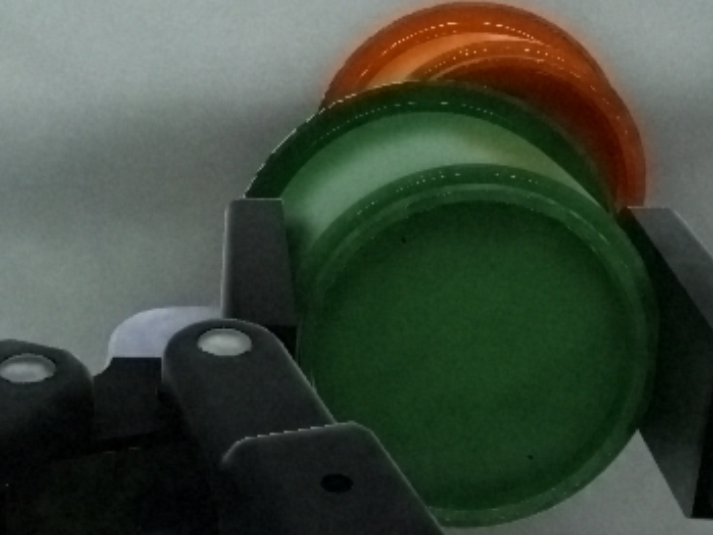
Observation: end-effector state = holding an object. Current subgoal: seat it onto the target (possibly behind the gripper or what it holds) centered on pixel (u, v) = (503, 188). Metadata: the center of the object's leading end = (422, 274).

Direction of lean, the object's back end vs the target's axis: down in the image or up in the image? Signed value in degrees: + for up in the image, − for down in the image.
-3
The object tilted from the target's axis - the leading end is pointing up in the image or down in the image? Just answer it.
Up
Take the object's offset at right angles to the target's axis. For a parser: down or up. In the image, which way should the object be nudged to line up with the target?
up
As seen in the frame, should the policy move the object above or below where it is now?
Above
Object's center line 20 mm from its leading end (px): (447, 316)
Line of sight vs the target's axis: 14°
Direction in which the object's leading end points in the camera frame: [0.02, -0.21, 0.98]
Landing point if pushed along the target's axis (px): (419, 270)
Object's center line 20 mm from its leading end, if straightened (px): (443, 308)
